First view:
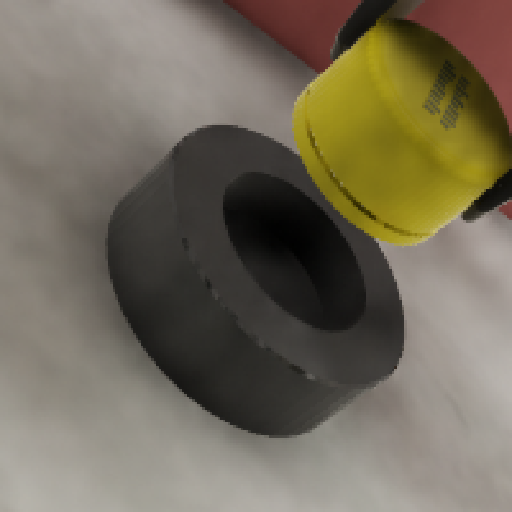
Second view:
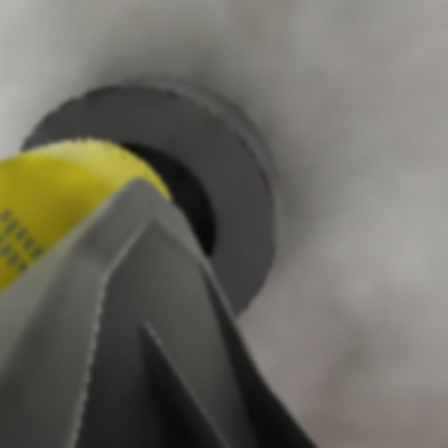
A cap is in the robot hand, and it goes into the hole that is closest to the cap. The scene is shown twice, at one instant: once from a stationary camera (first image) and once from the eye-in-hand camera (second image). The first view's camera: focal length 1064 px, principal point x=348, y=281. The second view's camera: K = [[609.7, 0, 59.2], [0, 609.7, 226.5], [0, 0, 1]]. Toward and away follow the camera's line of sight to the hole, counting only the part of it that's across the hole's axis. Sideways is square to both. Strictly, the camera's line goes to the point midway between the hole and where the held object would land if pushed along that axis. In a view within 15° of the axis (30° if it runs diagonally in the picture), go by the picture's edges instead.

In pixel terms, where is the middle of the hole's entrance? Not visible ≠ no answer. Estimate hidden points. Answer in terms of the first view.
x=297, y=249

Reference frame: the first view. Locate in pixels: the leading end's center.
x=367, y=163

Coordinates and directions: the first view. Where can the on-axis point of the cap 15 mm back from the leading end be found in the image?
x=429, y=111

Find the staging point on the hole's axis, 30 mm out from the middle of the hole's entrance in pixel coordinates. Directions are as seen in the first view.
x=415, y=152

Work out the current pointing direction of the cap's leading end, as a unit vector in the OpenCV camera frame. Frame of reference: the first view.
[-0.64, 0.48, 0.60]

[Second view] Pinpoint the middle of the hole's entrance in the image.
x=130, y=226

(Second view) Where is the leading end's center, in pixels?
x=88, y=234

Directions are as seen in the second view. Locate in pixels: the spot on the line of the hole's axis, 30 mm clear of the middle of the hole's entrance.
x=79, y=286

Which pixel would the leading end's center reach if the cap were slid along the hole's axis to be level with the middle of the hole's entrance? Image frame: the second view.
x=128, y=193

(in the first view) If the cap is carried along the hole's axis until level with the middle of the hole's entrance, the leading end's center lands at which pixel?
x=270, y=244

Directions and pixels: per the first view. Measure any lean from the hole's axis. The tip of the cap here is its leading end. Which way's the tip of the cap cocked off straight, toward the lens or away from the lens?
Away

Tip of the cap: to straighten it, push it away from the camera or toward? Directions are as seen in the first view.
Toward

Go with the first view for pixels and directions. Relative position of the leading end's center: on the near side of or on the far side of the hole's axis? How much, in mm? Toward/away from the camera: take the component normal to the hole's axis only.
Near side, 6.0 mm

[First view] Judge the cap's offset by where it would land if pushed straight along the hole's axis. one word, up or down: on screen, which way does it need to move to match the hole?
down

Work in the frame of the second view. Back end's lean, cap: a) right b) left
b

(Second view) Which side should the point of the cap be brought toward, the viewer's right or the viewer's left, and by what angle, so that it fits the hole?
The viewer's left, 4.0°
